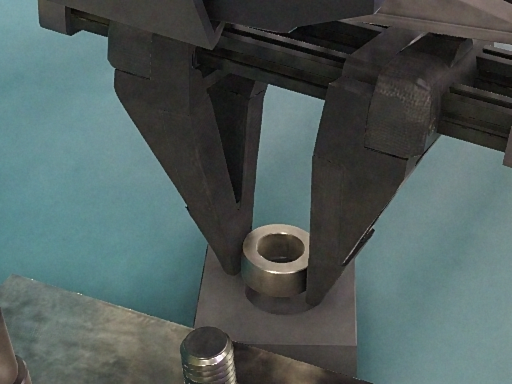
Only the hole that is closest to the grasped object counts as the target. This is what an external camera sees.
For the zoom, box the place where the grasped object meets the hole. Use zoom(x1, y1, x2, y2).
zoom(190, 160, 380, 350)
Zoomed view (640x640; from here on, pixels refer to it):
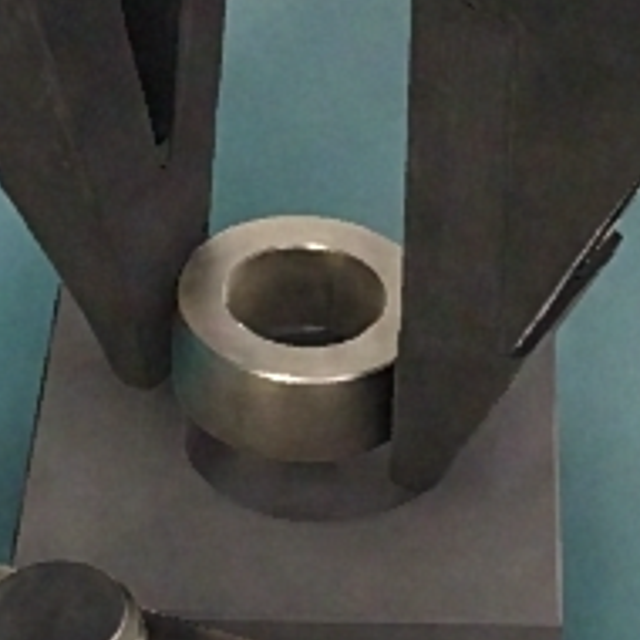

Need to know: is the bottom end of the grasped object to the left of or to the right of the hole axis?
Left

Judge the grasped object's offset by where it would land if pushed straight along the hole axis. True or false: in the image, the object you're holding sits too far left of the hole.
True

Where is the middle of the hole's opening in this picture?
(323, 422)

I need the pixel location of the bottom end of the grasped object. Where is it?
(299, 376)

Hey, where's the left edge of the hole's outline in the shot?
(181, 428)

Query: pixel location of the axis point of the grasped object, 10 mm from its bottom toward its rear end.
(304, 297)

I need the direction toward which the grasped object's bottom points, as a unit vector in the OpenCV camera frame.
[-0.03, 0.81, 0.59]

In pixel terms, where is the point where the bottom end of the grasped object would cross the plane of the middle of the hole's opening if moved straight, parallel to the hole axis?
(301, 419)
